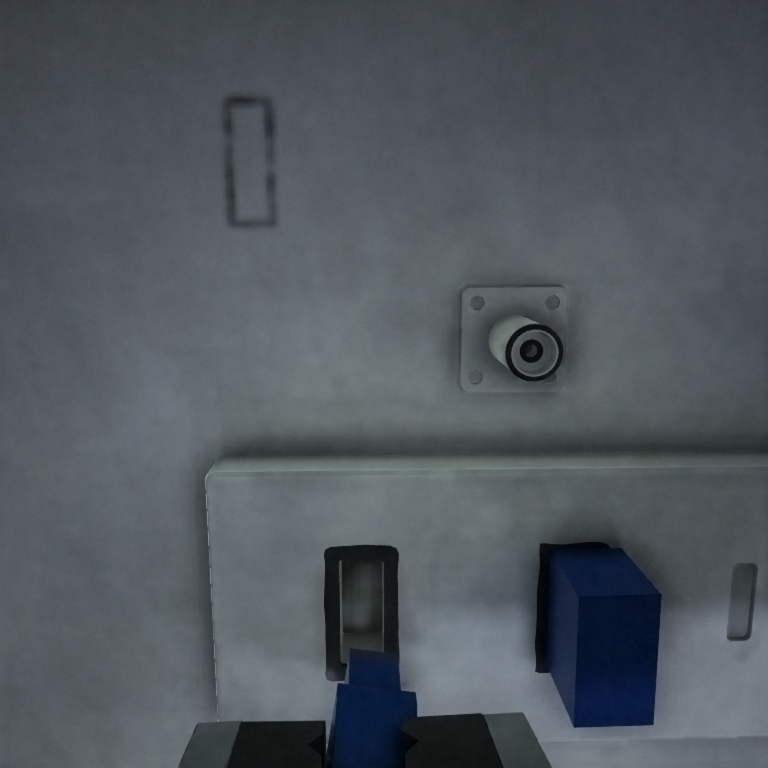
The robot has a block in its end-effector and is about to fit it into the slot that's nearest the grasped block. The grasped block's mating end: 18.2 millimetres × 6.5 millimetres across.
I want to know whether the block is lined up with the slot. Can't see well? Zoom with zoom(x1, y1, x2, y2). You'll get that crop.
zoom(230, 468, 530, 768)
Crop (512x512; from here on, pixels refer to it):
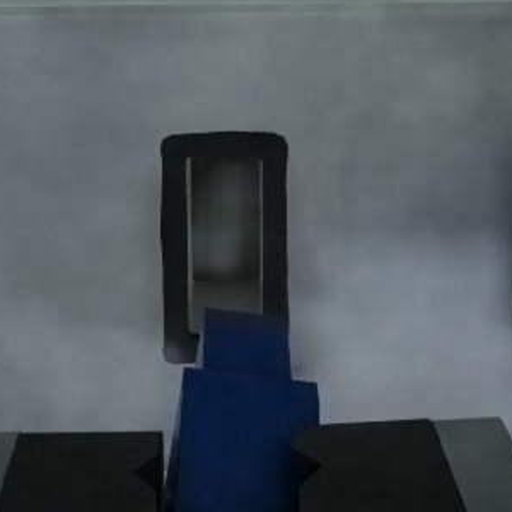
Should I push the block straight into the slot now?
Not yet. Roll the block 9° counterclockwise, as seen from its back end. Move the block 0.5 mm left and 1.8 mm closer to the camera. Then guide it straight in.
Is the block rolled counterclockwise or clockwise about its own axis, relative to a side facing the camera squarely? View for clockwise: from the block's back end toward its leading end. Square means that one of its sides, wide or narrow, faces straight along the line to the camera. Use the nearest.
Clockwise
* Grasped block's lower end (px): (228, 414)
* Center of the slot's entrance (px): (224, 248)
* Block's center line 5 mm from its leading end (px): (228, 458)
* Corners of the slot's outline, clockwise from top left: (184, 156), (262, 155), (263, 338), (188, 340)
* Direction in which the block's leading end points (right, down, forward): [-0.03, -0.21, 0.98]
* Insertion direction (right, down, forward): [-0.02, -0.19, 0.98]
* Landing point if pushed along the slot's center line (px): (229, 266)
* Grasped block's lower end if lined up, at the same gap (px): (222, 393)
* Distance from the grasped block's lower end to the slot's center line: 1.9 mm
